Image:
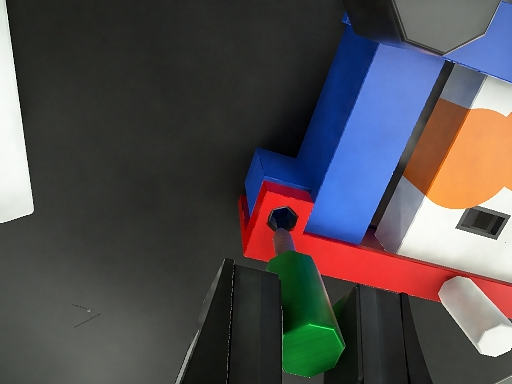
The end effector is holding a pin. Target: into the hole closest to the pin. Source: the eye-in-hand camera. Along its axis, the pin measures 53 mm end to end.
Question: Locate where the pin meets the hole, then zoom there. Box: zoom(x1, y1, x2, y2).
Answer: zoom(220, 160, 340, 280)
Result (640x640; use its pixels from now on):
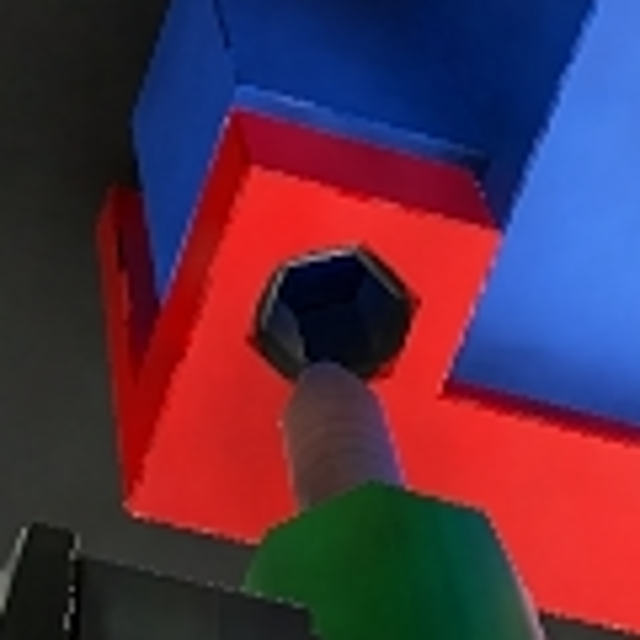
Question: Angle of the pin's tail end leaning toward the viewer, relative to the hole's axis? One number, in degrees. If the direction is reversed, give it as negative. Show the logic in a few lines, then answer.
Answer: Leading end at (323, 381)
20 mm back along its center line: (366, 561)
If it were straight, that would be at (374, 564)
The difference has a component of 4.7 px toward the viewer
At about 16.55 px/mm, that's 4.7 / 16.55 = 0.3 mm
Its tail end leans asin(0.3 / 20) = 1° that way, so its leading end points away from the viewer
Final answer: +1
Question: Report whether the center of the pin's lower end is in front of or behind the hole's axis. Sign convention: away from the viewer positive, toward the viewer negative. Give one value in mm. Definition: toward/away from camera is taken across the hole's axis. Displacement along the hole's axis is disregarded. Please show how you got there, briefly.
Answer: Leading end at (323, 381), hole at (334, 319)
Gap along the axis ≈ 1.7 mm
Pushed straight in, it lands at (319, 368)
Its miss has a component of 42.6 px away from the viewer
Scale that way ≈ 14.86 px/mm
Offset = 42.6 / 14.86 = 2.9 mm
Final answer: +2.9
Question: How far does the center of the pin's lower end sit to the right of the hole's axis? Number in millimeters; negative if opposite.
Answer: -1.7
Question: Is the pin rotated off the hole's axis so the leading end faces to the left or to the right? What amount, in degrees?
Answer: Right, 1°
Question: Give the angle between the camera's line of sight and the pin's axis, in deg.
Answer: 28°
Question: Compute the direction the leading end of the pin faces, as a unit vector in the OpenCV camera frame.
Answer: [-0.06, -0.38, 0.92]
